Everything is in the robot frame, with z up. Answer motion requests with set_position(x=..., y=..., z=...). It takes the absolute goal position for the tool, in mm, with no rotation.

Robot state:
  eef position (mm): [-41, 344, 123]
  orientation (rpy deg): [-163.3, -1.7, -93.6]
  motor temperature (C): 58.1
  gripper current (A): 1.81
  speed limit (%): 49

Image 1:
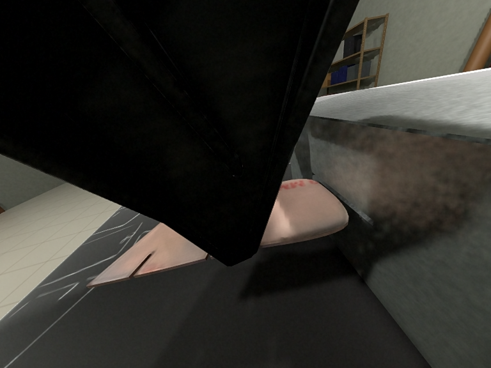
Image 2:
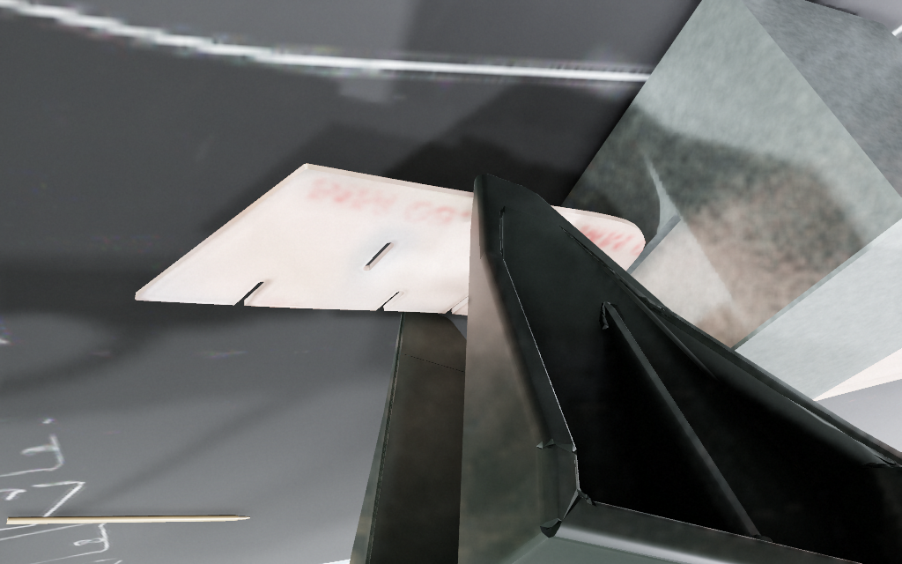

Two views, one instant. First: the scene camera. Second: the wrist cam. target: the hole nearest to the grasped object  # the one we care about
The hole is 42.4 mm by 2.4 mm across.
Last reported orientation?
[-163.3, -1.7, -93.6]
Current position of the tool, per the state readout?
[-41, 344, 123]
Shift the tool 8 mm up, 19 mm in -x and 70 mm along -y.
set_position(x=-60, y=274, z=131)
